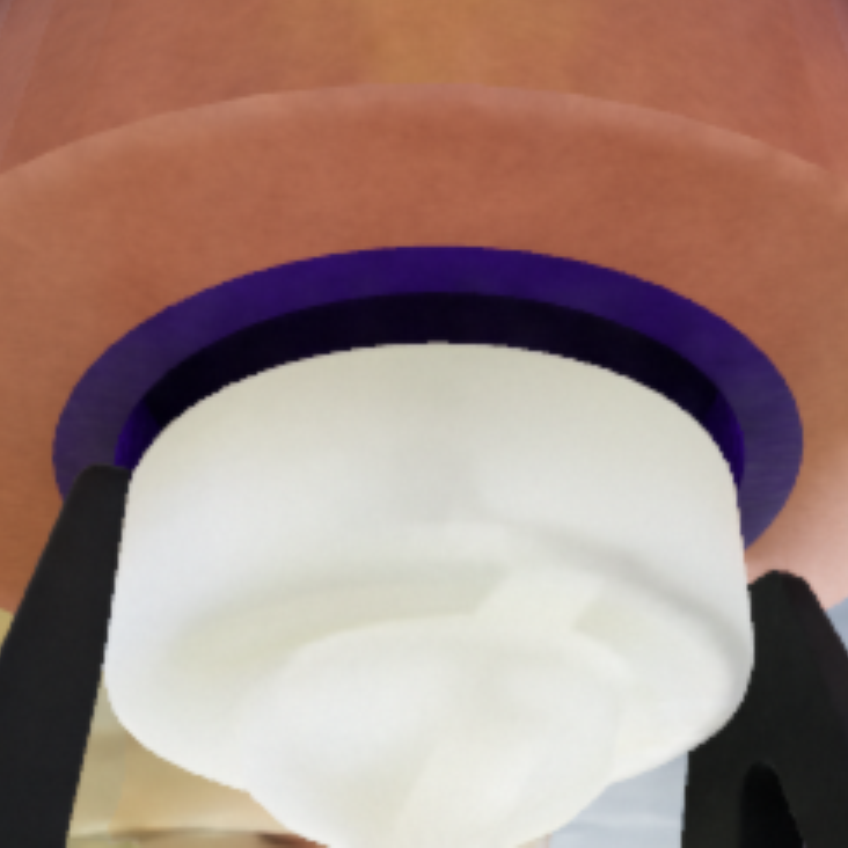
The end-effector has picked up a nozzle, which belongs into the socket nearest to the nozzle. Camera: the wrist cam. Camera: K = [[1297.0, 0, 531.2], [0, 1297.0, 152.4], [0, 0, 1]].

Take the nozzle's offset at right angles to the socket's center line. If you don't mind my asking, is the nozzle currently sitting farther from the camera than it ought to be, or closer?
farther
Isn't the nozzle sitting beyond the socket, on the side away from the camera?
Yes
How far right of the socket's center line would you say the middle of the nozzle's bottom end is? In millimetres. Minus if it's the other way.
0.0
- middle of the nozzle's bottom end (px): (432, 516)
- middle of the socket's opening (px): (433, 492)
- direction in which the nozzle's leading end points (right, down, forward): [-0.04, -0.73, 0.68]
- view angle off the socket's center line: 61°
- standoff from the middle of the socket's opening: 1.0 mm
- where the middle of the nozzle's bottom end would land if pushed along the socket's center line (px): (433, 506)
